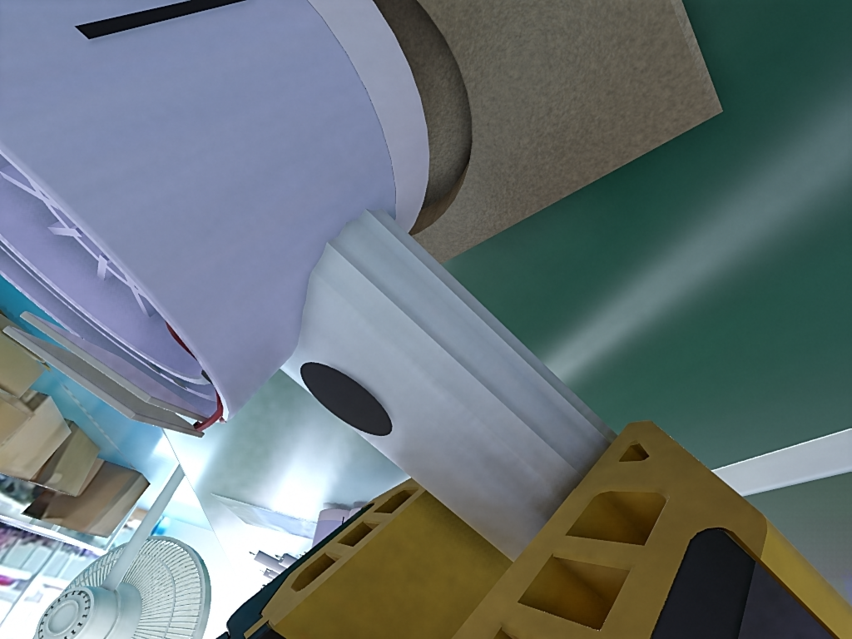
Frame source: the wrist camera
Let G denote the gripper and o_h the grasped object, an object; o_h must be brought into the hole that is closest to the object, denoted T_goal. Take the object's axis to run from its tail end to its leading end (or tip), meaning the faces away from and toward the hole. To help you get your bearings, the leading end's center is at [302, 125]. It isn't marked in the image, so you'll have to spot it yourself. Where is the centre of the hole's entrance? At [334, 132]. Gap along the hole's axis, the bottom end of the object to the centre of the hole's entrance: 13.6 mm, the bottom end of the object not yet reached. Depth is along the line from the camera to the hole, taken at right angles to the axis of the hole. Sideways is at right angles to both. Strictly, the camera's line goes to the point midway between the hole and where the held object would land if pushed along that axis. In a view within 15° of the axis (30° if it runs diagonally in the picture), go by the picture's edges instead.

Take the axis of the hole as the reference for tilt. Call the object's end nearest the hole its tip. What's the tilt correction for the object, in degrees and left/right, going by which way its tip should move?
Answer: 11° left

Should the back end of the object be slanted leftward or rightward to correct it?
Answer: It should be slanted rightward.

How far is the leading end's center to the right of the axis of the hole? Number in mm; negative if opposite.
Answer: -5.8

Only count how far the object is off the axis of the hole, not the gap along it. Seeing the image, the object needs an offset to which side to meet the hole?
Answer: The right

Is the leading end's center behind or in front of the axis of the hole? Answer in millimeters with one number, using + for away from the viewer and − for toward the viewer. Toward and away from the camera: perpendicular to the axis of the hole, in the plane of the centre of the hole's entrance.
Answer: -4.5

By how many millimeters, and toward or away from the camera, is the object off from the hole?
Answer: 4.5 mm toward the camera.
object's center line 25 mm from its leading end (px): [210, 177]
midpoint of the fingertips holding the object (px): [569, 452]
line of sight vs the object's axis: 49°
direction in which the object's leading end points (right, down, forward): [0.48, -0.66, 0.59]
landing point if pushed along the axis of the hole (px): [326, 100]
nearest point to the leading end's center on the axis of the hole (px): [312, 158]
